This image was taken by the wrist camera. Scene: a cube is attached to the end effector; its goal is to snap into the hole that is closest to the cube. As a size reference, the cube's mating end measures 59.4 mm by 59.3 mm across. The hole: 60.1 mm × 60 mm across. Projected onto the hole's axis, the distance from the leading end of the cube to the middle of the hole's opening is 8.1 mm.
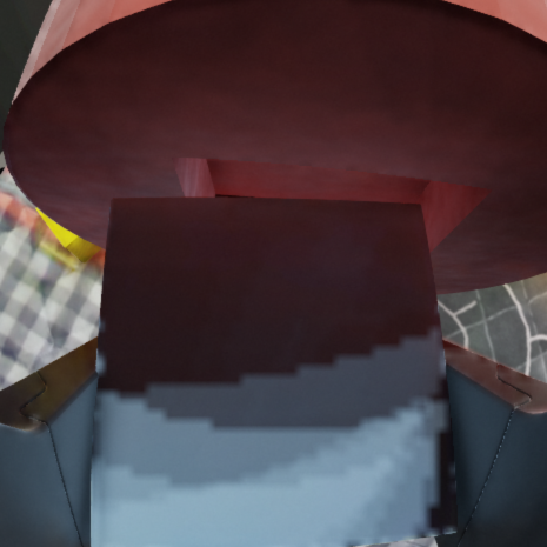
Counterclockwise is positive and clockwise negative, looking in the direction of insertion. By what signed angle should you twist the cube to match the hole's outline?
+5°
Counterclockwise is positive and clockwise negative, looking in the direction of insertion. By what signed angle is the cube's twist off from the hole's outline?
-5°
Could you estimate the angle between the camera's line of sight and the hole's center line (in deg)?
69
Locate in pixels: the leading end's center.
(258, 261)
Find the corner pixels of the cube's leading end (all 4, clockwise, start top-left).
(107, 197), (423, 201), (349, 301), (149, 301)
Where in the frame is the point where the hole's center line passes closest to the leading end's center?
(318, 261)
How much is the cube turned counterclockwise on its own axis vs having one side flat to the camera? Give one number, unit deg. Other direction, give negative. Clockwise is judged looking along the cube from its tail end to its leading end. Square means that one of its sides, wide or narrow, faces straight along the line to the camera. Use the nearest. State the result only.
-5
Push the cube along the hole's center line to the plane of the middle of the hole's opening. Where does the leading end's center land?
(261, 229)
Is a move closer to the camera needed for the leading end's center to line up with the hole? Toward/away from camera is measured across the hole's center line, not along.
Yes
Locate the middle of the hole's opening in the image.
(320, 228)
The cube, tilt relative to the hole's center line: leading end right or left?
Left
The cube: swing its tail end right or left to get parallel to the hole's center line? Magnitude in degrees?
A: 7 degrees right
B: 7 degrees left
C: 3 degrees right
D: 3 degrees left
B
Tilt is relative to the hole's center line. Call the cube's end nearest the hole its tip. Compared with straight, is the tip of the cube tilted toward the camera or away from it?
The tip is tilted 7° away from the camera.
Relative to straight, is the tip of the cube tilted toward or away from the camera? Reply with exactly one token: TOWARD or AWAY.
AWAY
